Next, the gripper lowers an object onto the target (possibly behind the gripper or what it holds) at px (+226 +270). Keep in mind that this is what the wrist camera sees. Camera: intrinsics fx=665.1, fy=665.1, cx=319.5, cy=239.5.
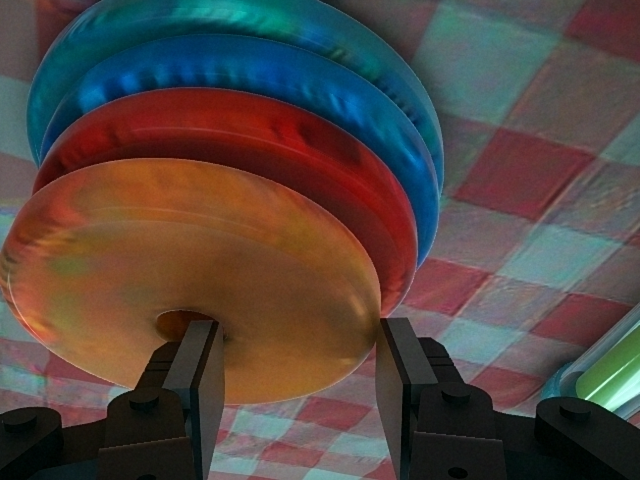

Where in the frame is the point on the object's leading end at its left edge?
(22, 243)
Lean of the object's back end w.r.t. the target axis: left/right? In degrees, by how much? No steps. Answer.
0°
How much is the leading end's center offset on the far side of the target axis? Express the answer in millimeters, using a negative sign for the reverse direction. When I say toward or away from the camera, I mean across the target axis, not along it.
-4.5
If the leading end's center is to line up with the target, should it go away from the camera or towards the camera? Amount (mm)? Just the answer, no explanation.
away, 4.5 mm
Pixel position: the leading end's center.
(201, 278)
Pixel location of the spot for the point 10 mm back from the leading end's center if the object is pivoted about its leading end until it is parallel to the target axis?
(193, 312)
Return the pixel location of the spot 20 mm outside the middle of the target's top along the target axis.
(213, 338)
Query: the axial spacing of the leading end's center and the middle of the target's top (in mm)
6.6 mm
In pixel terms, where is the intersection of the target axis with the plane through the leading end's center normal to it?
(222, 292)
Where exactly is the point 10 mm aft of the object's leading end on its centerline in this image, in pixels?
(193, 312)
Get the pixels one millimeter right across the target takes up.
3.9
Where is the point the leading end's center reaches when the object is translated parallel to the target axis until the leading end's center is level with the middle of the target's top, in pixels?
(206, 256)
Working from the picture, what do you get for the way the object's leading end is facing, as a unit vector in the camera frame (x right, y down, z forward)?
[0.07, -0.78, 0.62]
